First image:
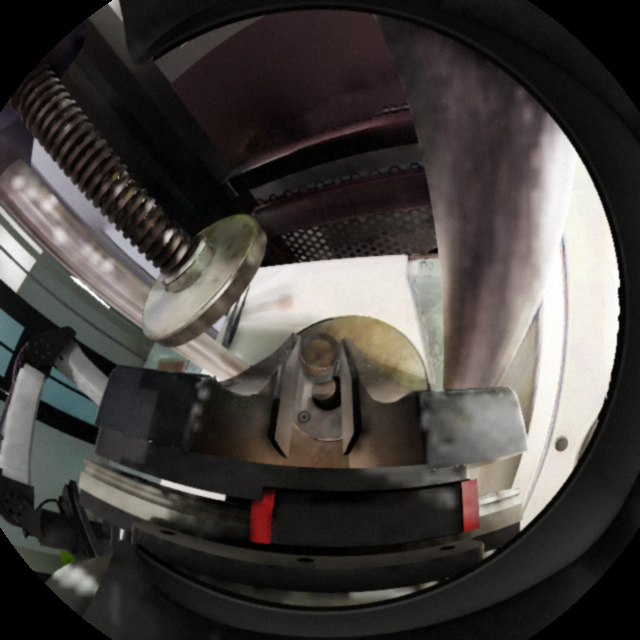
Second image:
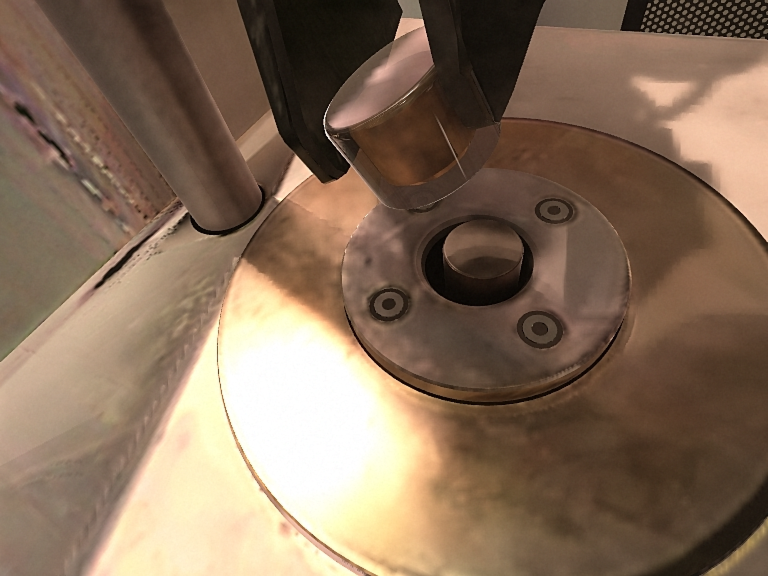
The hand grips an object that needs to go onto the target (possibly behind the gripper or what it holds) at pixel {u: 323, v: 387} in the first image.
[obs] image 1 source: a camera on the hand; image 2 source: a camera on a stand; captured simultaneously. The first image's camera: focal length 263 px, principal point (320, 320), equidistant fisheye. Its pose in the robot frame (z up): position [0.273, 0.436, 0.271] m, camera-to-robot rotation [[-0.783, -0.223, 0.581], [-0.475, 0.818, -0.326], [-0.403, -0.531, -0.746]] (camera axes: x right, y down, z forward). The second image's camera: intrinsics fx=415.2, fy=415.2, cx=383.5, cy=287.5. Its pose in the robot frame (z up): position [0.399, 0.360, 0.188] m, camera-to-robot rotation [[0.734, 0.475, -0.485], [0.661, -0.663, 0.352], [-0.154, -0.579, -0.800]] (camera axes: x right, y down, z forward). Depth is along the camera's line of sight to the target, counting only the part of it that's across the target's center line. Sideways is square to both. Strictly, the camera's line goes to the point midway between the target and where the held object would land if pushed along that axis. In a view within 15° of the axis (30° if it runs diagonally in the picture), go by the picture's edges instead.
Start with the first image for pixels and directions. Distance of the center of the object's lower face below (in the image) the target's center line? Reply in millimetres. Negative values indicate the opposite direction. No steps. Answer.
-9.3

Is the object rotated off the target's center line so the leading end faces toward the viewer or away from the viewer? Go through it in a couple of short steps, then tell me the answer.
Leading end at (318, 364)
10 mm back along its center line: (318, 356)
If it were straight, that would be at (311, 357)
The difference has a component of 3.9 px toward the viewer
At about 1.41 px/mm, that's 3.9 / 1.41 = 2.8 mm
Its tail end leans asin(2.8 / 10) = 16° that way, so its leading end points away from the viewer
Answer: Away

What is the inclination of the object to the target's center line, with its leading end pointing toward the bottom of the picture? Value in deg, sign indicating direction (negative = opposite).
18

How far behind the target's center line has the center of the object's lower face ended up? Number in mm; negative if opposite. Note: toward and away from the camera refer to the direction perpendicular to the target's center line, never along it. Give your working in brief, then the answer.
The first image: leading end at (318, 364), target at (323, 387)
The second image: leading end at (435, 158), target at (482, 246)
Let g be the gap along the axis, d the offset away from the first image's camera, and s the offset downward in the first image
s ≈ -9.3 mm
In the first image it looks 11.2 mm out along the axis: 0.51 g + 0.86 d + 0.04 s = 11.2
In the second image it looks 15.3 mm out along the axis: 0.66 g - 0.56 d + 0.51 s = 15.3
Solving: g = 27.8 mm, d = -3.0 mm
Answer: -3.0
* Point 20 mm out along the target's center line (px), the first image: (310, 377)
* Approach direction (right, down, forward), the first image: [0.40, 0.53, 0.75]
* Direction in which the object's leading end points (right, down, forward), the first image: [-0.02, 0.59, 0.81]
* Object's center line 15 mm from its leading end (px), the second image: (389, 86)
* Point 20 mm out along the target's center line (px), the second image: (486, 178)
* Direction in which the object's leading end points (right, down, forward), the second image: [0.55, 0.54, 0.63]
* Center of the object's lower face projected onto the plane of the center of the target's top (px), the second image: (442, 258)
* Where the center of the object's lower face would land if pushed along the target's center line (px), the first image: (335, 380)
